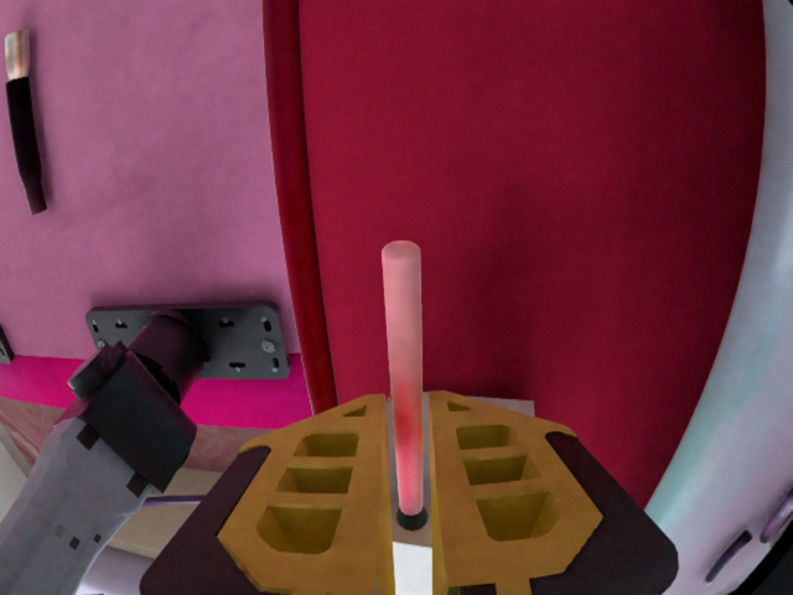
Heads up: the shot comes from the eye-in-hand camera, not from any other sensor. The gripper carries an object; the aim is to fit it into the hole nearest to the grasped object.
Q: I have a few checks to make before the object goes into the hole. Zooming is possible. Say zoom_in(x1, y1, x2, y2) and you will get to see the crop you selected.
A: zoom_in(330, 440, 460, 570)
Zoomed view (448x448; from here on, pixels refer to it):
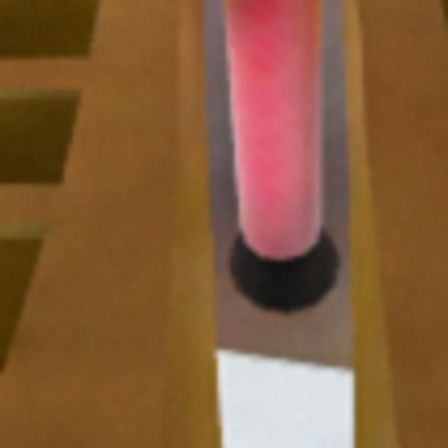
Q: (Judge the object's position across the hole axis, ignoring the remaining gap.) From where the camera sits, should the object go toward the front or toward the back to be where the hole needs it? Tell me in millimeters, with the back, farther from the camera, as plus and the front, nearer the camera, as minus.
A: -2 mm
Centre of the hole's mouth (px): [284, 263]
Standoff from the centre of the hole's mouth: 2 mm
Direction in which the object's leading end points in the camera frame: [0.05, 0.88, 0.47]
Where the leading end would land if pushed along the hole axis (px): [281, 241]
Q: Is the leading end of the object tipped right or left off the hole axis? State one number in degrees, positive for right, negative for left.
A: 0
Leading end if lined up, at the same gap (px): [284, 249]
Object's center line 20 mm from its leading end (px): [275, 91]
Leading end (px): [281, 227]
